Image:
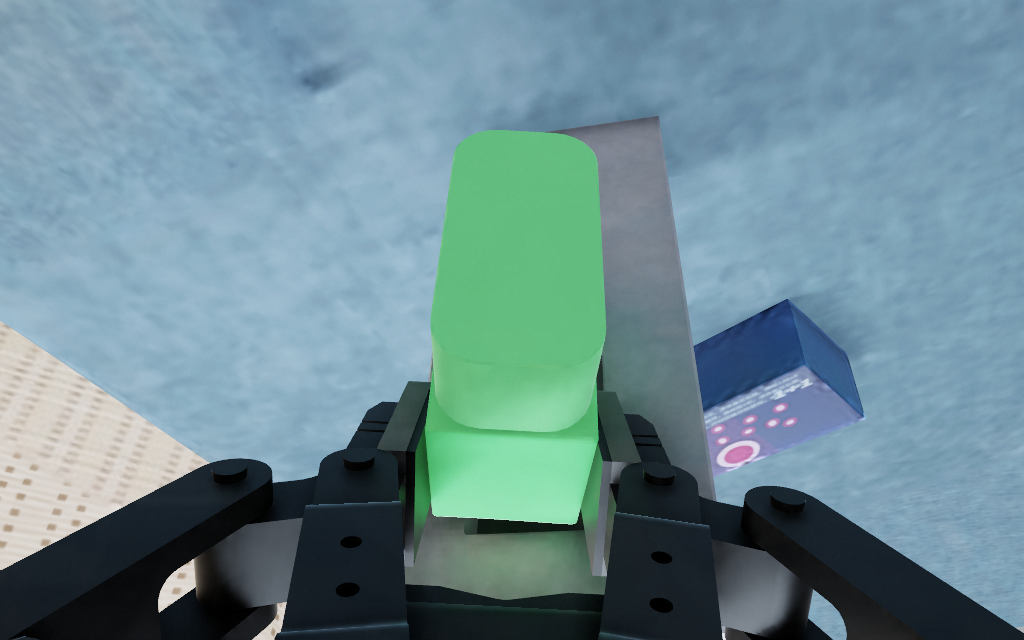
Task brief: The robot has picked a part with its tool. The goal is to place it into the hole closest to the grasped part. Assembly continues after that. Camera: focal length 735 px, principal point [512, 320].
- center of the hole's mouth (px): [538, 408]
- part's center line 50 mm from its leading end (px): [523, 253]
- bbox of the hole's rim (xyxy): [463, 304, 610, 535]
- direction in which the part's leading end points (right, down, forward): [-0.05, 0.63, 0.77]
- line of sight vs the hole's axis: 35 degrees
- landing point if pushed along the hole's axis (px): [514, 409]
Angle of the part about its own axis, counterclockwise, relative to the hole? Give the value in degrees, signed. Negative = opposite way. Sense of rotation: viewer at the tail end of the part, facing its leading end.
0
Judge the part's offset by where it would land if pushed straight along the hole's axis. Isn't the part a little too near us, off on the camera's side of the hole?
No
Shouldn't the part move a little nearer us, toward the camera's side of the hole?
Yes
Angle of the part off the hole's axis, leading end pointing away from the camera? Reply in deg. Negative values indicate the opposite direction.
+5
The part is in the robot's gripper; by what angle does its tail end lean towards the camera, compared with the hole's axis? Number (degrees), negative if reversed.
+5
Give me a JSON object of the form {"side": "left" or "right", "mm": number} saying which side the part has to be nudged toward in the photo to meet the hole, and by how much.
{"side": "right", "mm": 5.6}
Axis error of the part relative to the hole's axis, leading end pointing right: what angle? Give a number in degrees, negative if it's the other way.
-13
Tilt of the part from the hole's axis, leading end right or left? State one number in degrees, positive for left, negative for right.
+13
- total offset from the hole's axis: 5.9 mm
